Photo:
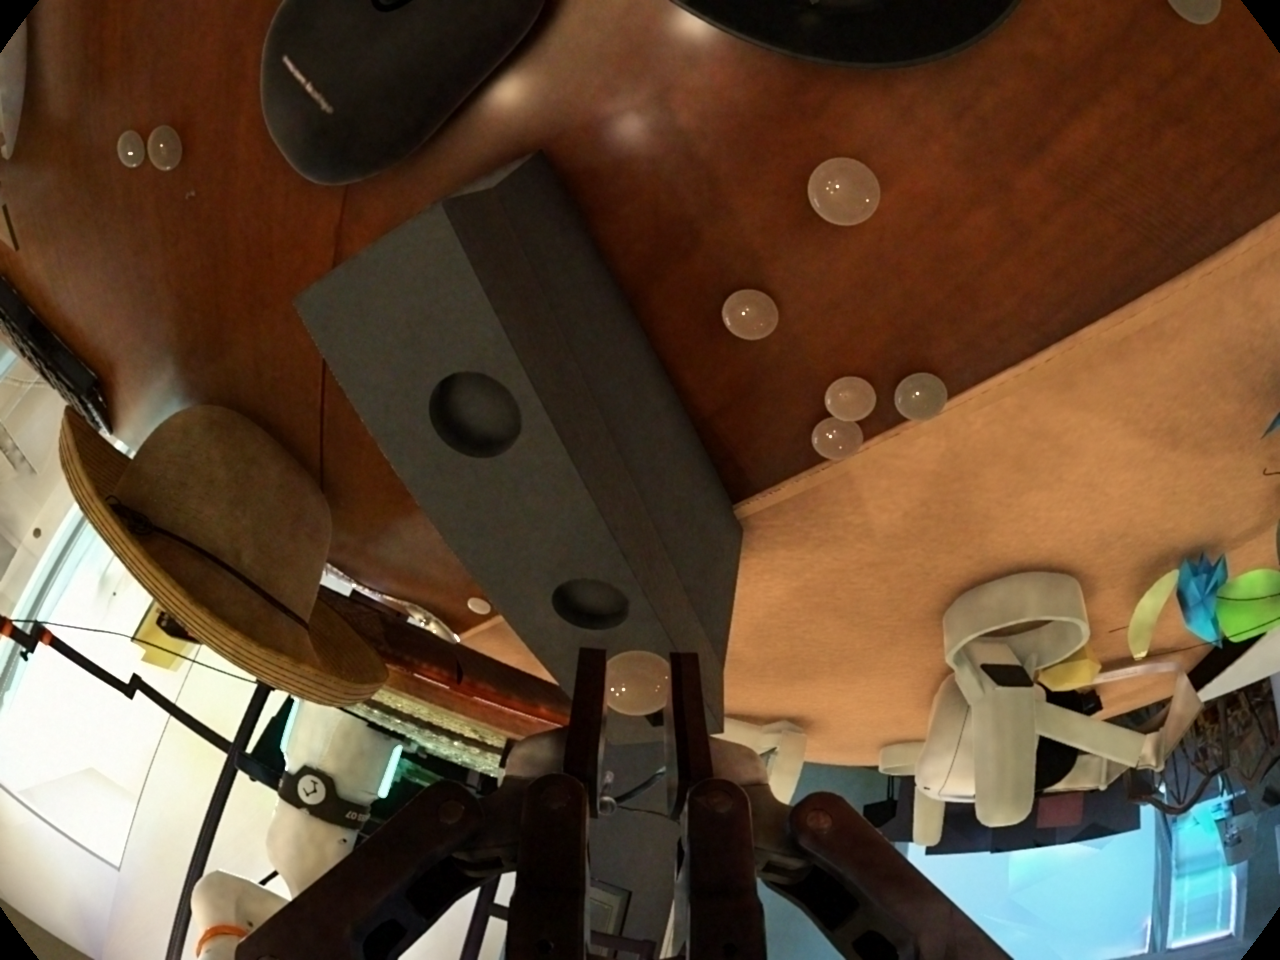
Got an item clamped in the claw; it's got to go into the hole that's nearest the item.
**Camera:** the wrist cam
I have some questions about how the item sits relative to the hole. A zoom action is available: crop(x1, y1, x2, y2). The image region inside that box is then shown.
crop(470, 490, 780, 800)
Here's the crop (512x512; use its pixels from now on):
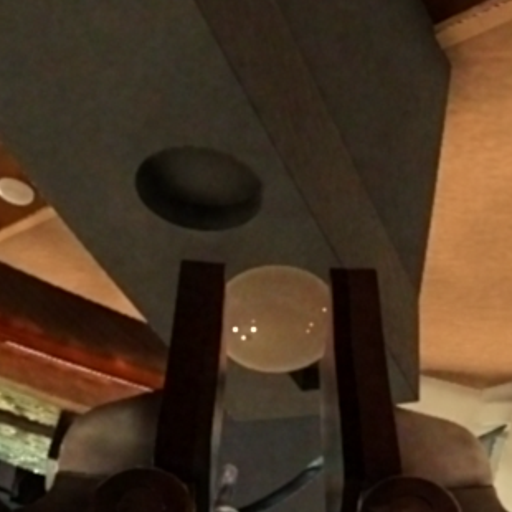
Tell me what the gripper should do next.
Swing the item's rear end 2° left and 15° to the far side, pivoting on its leading end. Move the item 15 mm left. Then slide it straight in.
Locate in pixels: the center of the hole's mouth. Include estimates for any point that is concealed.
(198, 190)
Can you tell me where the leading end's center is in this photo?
(276, 302)
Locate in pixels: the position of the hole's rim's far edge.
(194, 230)
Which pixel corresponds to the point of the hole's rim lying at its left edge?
(134, 179)
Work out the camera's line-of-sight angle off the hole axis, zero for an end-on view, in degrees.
50
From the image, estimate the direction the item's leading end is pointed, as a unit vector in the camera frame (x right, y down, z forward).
[0.01, -0.35, 0.93]
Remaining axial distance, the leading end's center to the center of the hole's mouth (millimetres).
20 mm
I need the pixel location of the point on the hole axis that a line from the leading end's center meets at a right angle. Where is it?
(179, 284)
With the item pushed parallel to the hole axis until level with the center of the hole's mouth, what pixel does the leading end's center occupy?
(286, 207)
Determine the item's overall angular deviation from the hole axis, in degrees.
15
